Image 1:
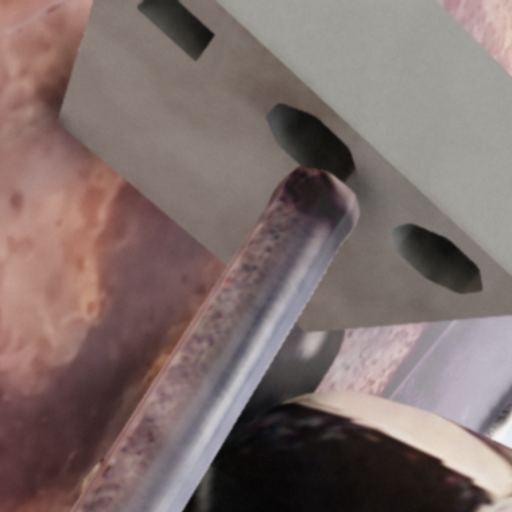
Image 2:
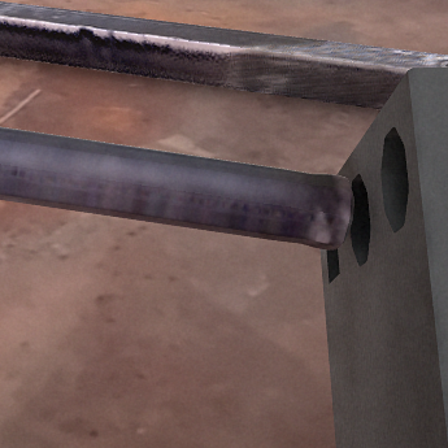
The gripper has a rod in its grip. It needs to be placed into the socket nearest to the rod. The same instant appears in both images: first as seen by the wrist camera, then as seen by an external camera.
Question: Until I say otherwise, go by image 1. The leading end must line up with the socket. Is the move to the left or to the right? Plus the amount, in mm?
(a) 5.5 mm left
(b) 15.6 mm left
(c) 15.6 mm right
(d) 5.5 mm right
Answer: a
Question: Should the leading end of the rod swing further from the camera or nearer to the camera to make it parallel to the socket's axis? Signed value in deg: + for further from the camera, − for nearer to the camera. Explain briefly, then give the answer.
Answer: If it were straight, the rod would be seen about 68° from end-on
It's seen about 60° from end-on
Its back end leans 68 - 60 = 8° nearer to the camera, so its leading end points further from the camera
=> -8
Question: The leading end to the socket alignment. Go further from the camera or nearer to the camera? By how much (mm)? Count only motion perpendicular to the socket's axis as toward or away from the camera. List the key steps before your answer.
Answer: Image 1: leading end at x=325, y=189, socket at x=311, y=145
Image 2: leading end at x=347, y=214, socket at x=359, y=220
Let g be the gap along the axis, d the offset away from image 1's camera, and s the offset to the right in image 1
s ≈ 5.5 mm
In image 1 it looks 3.4 mm out along the axis: 0.92 g + 0.4 d - 0.01 s = 3.4
In image 2 it looks -0.9 mm across the axis (down is positive): 0.92 d - 0.39 s = -0.9
Solving: g = 3.2 mm, d = 1.4 mm
=> Nearer, 1.4 mm
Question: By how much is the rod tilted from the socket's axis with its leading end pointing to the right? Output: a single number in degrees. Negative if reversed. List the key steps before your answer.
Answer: Leading end at x=325, y=189
30 mm back along its center line: x=221, y=357
If it were straight, that would be at x=201, y=352
The difference has a component of 18.0 px to the right
At about 7.26 px/mm, that's 18.0 / 7.26 = 2.5 mm
Its back end leans asin(2.5 / 30) = 5° that way, so its leading end points to the left
=> -5
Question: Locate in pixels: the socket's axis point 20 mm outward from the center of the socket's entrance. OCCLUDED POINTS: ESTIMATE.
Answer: x=228, y=253
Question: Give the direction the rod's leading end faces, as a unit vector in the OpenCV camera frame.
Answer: [0.50, -0.82, 0.27]
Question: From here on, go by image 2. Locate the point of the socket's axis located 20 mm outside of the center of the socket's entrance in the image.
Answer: x=245, y=223
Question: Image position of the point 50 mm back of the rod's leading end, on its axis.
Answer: x=59, y=172
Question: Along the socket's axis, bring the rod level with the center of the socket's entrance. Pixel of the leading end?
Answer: x=366, y=214
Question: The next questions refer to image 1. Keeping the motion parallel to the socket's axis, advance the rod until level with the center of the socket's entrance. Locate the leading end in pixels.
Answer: x=338, y=172
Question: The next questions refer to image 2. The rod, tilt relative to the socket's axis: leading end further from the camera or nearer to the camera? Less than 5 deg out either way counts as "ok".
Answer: ok
